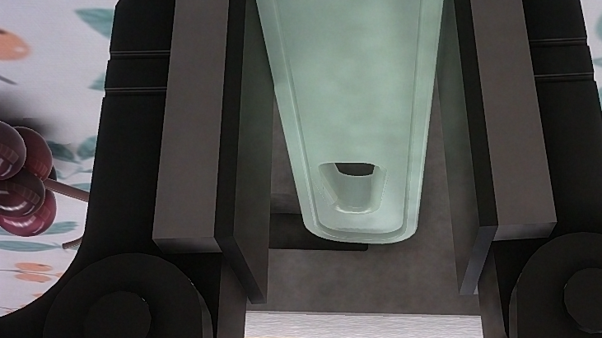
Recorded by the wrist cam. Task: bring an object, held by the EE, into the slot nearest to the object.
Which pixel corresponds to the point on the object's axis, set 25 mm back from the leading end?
(363, 155)
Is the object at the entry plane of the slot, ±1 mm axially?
yes
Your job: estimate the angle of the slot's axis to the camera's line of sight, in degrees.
17
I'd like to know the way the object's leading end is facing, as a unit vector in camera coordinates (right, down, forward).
[-0.07, 0.50, 0.86]
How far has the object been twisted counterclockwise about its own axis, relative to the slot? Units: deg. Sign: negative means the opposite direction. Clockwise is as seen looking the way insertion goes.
-1
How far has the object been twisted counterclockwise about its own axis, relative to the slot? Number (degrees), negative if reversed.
-1
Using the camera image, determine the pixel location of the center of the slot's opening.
(308, 221)
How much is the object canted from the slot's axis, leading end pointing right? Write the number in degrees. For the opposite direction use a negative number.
-1
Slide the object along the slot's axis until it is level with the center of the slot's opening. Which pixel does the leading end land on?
(362, 223)
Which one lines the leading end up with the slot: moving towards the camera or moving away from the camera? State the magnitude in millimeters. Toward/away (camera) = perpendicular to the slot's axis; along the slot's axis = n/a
1.3 mm away
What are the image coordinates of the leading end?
(362, 223)
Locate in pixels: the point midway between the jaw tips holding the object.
(353, 8)
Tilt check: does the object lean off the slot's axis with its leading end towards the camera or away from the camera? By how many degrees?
7° towards
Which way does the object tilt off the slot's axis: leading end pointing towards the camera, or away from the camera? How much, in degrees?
7° towards
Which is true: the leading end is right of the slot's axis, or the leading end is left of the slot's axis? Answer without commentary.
right
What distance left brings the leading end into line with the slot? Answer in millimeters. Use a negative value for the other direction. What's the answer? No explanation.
9.1
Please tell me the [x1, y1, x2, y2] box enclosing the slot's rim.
[245, 192, 370, 251]
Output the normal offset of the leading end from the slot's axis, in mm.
9.2
